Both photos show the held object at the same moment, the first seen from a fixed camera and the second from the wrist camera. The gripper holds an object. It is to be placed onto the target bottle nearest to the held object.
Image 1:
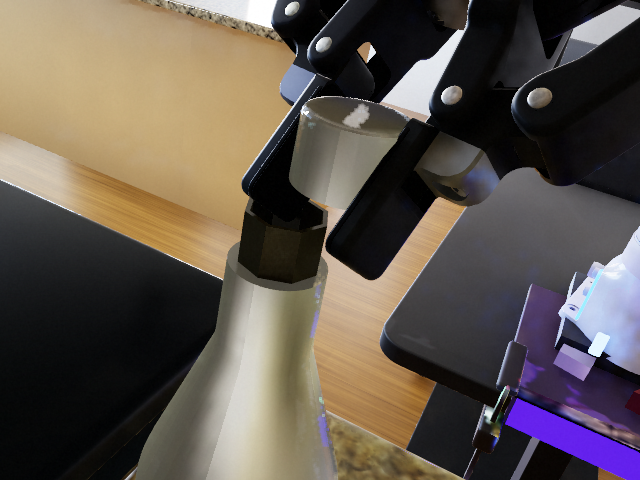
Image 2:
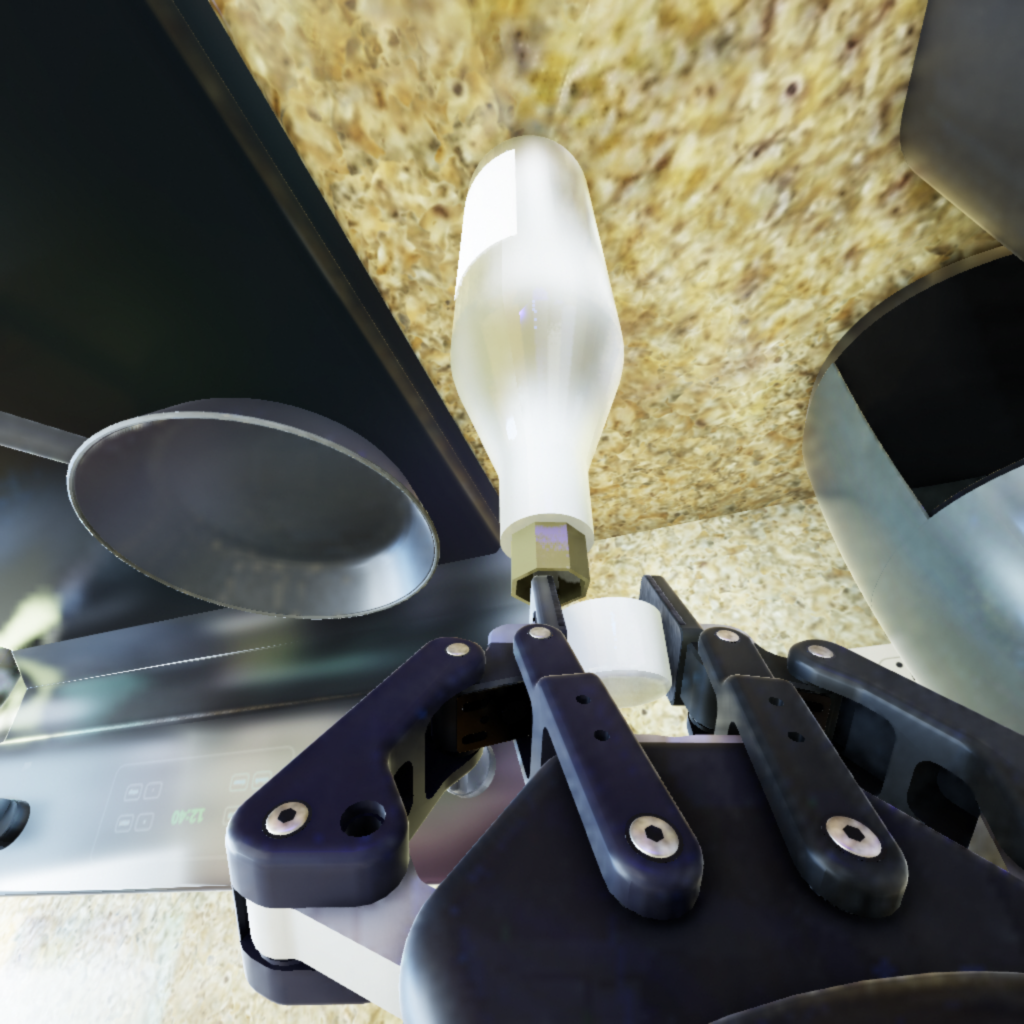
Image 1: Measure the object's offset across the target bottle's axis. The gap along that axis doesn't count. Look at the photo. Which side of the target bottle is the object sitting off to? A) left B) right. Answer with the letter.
B

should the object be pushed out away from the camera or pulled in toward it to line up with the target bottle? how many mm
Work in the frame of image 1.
pushed out away from the camera, 6 mm

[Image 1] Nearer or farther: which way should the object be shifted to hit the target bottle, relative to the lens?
Farther
